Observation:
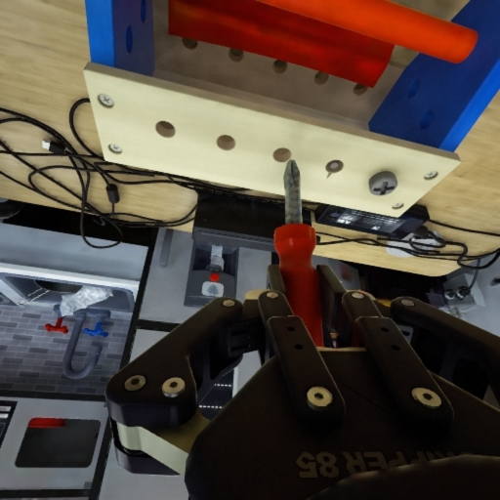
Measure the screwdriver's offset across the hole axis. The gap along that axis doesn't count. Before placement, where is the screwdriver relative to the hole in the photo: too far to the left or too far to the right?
It's too far to the right.
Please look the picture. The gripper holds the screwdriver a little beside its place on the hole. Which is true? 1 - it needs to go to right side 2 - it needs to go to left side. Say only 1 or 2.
2
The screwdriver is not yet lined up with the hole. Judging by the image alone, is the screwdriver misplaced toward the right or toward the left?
Toward the right
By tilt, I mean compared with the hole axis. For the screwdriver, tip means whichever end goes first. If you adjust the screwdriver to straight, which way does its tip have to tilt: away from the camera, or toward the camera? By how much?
Away from the camera, 9 degrees
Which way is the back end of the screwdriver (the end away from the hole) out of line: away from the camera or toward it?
Away from the camera
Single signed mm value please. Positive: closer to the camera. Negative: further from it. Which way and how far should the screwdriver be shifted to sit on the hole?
-5.2
